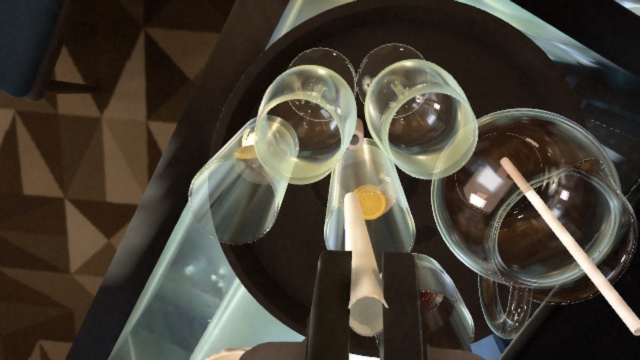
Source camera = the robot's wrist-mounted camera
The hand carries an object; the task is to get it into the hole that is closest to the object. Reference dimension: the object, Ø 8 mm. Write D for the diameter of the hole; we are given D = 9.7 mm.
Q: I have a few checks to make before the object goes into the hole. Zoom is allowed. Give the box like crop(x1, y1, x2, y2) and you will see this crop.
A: crop(300, 100, 420, 220)
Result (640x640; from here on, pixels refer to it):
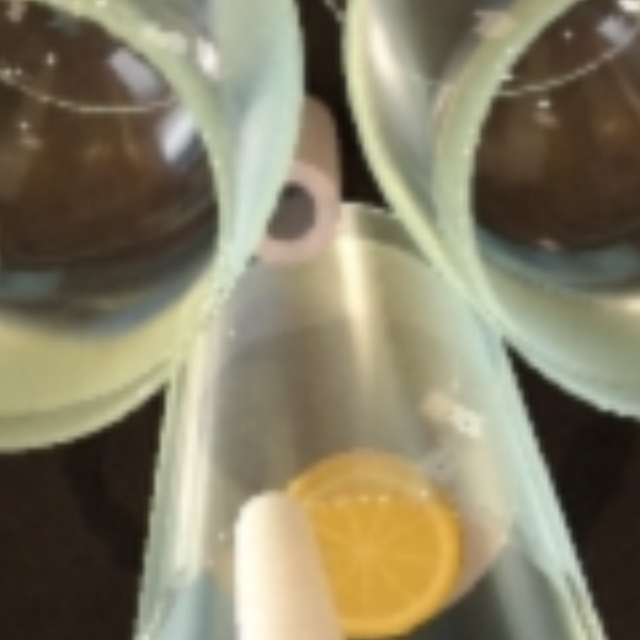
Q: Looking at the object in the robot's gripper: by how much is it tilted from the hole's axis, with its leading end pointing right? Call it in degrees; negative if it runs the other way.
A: -1.1
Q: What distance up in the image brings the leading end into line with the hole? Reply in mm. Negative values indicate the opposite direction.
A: -0.5
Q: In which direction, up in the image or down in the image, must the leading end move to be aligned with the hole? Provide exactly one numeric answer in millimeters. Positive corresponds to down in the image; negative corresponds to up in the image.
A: +0.5
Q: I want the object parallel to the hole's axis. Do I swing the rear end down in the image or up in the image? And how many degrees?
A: Down, 13.4°
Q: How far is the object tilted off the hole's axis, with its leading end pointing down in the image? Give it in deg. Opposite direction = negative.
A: +13.4
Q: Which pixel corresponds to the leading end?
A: x=273, y=529
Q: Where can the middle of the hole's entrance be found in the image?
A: x=286, y=212
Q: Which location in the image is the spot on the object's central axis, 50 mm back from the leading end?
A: x=282, y=590
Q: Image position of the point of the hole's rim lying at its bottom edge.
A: x=285, y=242
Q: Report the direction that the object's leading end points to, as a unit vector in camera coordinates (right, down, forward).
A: [0.04, -0.07, 1.00]
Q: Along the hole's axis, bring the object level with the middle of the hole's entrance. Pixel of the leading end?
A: x=281, y=208
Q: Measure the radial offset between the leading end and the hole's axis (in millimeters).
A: 0.9 mm
